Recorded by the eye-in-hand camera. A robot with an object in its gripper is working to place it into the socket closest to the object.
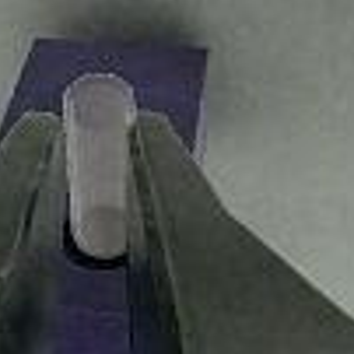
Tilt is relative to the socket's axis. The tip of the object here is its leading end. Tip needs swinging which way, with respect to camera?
Toward the camera.
